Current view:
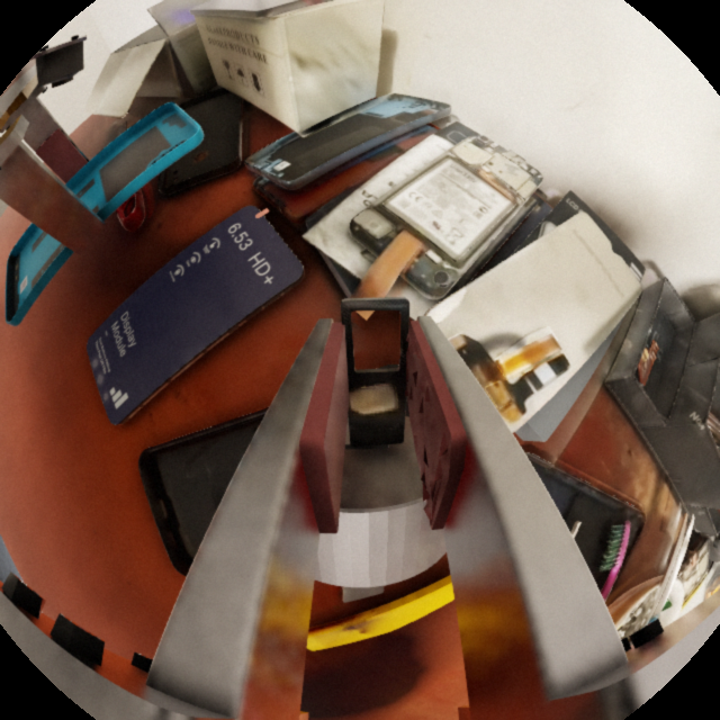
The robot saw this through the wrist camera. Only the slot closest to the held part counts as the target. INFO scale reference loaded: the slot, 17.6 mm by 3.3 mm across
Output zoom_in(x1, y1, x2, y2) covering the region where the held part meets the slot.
zoom_in(200, 230, 470, 500)
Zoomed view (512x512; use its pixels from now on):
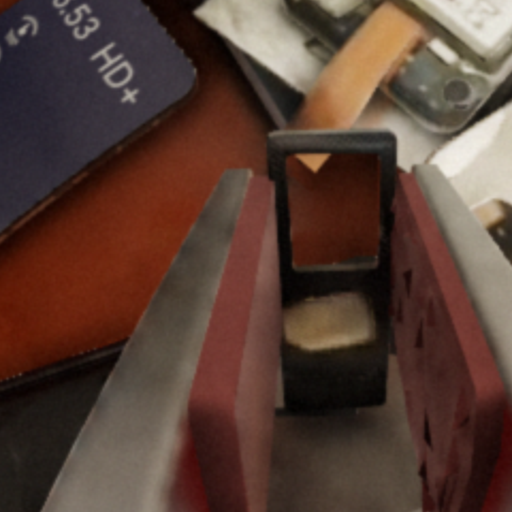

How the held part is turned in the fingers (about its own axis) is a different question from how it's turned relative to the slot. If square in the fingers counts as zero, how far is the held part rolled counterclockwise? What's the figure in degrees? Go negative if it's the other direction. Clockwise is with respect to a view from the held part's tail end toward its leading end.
1

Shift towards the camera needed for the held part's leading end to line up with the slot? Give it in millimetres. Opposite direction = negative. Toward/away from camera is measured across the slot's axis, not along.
-0.8

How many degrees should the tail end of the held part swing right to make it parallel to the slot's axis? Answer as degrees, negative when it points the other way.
1

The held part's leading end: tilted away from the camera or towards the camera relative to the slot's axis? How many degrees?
Away, 19 deg

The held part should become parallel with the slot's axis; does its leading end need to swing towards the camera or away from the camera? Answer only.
Towards

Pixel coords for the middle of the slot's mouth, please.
(302, 412)

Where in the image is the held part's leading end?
(335, 407)

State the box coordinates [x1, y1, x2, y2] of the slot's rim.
[247, 406, 357, 416]

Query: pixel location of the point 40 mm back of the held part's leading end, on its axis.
(329, 167)

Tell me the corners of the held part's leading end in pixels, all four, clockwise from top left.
(284, 405), (384, 401), (385, 408), (284, 412)

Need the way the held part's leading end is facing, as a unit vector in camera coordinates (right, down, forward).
[0.05, 0.88, 0.47]

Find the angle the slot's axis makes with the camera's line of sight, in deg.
64 deg

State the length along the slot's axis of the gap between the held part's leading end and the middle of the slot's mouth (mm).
1.1 mm

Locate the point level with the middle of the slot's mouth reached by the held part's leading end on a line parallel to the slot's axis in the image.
(335, 413)

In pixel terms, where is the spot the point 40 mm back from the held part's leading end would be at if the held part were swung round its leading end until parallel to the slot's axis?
(332, 149)
